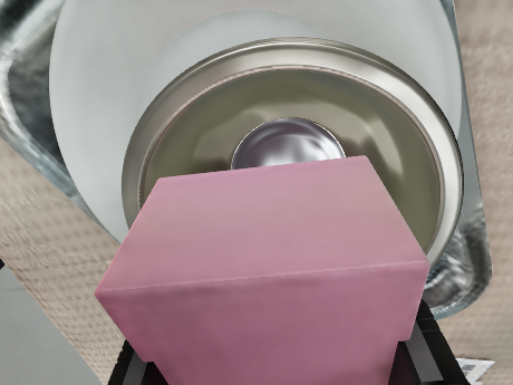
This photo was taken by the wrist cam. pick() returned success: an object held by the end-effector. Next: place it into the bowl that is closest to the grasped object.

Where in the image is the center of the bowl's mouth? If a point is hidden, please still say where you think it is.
[288, 237]
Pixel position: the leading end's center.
[273, 246]
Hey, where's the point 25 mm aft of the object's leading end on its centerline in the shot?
[274, 290]
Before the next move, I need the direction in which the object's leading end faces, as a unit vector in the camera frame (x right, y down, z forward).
[-0.02, -0.66, 0.75]
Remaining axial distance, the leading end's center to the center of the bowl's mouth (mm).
5.6 mm
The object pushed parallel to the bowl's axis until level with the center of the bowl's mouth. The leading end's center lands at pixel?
[274, 238]
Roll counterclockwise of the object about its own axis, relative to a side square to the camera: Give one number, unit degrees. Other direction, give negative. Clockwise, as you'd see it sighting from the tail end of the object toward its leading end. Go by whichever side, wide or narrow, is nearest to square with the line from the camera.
6
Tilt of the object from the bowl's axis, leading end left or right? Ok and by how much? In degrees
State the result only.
left, 3°
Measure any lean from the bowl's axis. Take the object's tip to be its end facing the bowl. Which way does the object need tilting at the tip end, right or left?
Right
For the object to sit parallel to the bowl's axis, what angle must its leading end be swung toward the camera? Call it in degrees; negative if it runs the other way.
1
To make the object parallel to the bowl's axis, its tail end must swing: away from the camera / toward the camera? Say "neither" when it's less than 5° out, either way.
neither
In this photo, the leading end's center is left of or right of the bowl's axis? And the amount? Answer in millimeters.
left, 5.9 mm
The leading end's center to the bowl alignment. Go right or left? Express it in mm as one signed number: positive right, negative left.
5.9
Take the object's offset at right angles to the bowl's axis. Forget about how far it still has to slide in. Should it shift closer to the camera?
Yes
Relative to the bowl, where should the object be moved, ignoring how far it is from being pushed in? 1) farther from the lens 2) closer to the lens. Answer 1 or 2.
2
